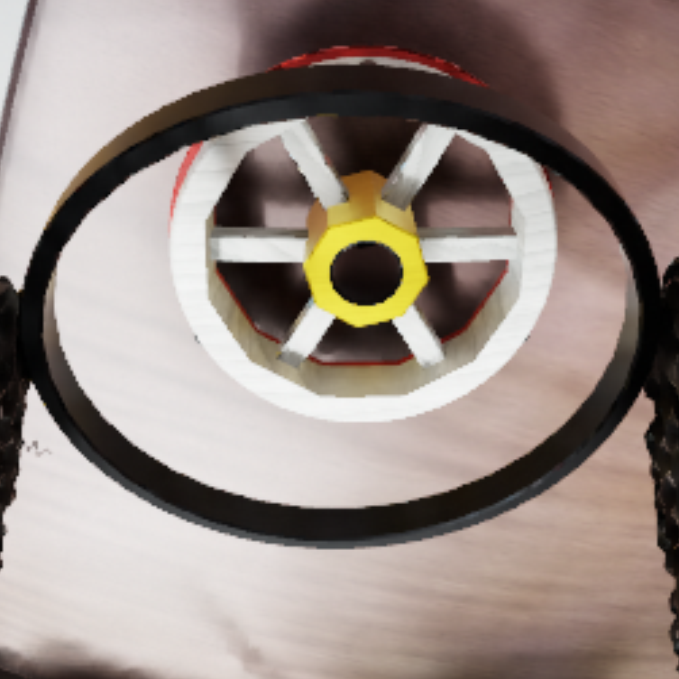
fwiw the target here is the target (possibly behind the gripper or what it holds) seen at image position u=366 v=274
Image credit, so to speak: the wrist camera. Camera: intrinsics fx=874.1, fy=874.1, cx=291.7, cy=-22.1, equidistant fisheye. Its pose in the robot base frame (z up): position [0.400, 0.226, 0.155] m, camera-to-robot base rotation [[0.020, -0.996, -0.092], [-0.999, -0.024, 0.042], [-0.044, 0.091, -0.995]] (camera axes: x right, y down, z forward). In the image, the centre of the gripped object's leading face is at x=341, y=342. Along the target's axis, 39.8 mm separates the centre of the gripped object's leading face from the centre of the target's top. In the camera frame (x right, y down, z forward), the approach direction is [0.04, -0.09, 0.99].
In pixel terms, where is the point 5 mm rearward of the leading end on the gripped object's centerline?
x=341, y=372

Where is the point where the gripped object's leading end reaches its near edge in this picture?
x=320, y=63

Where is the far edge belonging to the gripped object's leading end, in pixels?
x=353, y=516

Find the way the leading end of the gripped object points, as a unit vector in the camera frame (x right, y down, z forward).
[0.03, -0.34, 0.94]

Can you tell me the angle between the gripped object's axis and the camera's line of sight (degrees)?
44°

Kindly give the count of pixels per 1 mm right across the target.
6.2

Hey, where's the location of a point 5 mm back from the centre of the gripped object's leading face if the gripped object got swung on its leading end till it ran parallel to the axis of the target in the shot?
x=341, y=363

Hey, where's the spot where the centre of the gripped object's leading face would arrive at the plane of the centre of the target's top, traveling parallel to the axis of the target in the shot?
x=339, y=220

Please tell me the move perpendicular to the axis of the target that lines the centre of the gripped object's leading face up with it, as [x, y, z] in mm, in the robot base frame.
[-9.5, -4.8, 0.0]

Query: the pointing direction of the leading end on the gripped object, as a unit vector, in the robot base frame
[0.26, 0.01, -0.97]

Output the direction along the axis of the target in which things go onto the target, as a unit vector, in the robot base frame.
[0.00, 0.00, -1.00]

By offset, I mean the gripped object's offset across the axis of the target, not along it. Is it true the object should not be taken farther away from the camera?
No

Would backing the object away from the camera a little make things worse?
No

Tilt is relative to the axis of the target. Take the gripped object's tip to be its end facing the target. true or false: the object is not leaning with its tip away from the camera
true

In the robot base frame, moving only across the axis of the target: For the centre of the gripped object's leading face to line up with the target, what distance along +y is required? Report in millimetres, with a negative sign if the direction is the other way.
-4.8

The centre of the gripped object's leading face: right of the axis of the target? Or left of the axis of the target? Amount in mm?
Left, 3.9 mm
